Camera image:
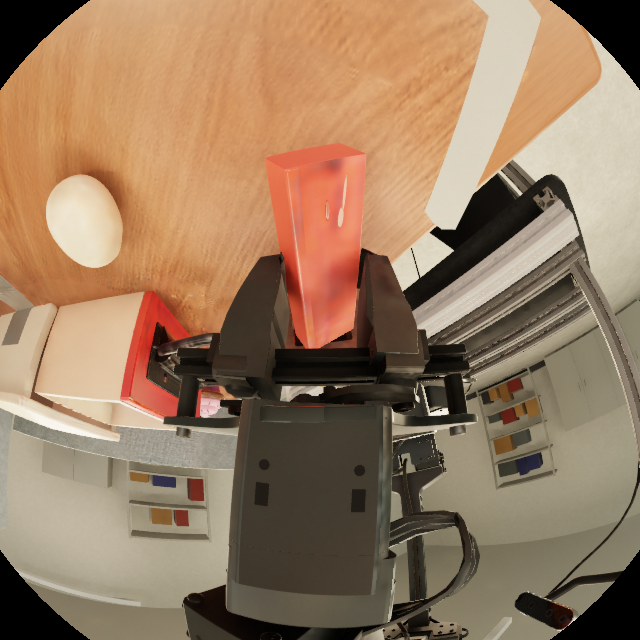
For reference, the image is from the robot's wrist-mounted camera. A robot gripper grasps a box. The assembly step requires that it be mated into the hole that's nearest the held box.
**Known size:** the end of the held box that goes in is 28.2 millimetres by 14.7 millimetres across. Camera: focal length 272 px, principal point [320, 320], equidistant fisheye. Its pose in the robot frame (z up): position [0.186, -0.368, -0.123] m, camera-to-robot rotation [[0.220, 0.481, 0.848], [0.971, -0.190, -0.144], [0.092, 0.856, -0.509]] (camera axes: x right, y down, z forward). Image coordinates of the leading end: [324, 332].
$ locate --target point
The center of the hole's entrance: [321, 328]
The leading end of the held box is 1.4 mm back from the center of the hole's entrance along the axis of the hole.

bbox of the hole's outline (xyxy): [291, 311, 352, 346]
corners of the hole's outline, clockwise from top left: [291, 318], [346, 311], [352, 339], [294, 346]
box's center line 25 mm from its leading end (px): [325, 300]
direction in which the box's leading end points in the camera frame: [0.01, 0.61, 0.80]
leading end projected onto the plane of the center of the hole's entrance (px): [324, 333]
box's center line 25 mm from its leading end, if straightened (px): [325, 305]
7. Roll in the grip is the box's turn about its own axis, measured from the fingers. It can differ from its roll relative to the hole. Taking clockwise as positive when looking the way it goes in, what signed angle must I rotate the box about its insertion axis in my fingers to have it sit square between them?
32.5°
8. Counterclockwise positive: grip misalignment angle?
+32.5°
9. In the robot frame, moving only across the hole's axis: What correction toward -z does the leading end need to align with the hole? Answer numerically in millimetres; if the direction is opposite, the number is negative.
2.8
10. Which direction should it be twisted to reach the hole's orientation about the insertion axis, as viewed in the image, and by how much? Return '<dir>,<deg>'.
clockwise,24.8
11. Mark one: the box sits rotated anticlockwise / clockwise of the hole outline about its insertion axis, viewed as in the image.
anticlockwise
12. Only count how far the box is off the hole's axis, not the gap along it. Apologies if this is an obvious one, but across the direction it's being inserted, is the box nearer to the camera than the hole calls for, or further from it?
nearer
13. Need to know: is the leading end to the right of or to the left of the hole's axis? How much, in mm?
right, 1.6 mm
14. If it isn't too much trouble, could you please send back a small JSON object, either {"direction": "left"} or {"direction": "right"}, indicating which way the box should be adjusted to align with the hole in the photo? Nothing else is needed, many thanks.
{"direction": "left"}
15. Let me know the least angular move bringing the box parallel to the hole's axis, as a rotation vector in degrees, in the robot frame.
[1, 6, 0]
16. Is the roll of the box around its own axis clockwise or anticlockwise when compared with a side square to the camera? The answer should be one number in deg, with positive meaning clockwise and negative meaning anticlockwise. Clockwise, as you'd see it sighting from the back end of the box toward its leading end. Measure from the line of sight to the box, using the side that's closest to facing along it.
-33.7
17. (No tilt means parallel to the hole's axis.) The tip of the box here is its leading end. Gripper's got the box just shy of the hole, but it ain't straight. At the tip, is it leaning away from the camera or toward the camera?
Toward
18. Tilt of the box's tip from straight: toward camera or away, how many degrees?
Toward, 6.5°
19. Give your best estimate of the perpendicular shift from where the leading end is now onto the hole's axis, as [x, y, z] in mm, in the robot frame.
[-0.3, -1.3, -2.8]
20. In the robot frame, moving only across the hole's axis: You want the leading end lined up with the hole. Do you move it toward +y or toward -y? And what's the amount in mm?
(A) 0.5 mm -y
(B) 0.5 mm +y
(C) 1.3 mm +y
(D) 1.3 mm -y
D
